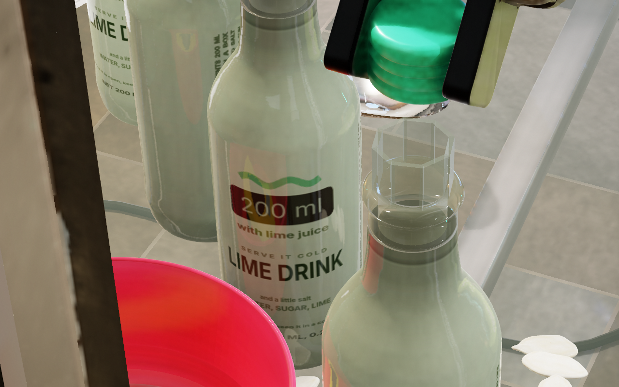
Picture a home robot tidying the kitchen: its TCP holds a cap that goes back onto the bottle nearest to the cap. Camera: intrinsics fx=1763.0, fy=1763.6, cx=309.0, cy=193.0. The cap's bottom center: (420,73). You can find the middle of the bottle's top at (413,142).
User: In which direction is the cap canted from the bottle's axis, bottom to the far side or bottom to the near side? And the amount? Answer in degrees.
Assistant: 2° to the far side

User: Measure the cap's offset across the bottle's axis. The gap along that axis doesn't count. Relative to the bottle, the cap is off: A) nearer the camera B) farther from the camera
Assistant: B

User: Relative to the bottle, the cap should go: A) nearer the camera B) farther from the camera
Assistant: A

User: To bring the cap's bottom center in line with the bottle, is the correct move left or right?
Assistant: Left

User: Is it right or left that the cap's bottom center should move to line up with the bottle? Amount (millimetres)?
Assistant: 1.6 mm left
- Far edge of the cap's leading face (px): (420,41)
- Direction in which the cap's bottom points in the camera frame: [0.02, 0.74, 0.67]
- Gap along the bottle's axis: 13.0 mm
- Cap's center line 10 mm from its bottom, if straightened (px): (420,39)
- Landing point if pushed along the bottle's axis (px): (419,115)
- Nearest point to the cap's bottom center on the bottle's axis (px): (413,99)
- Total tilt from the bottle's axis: 2°
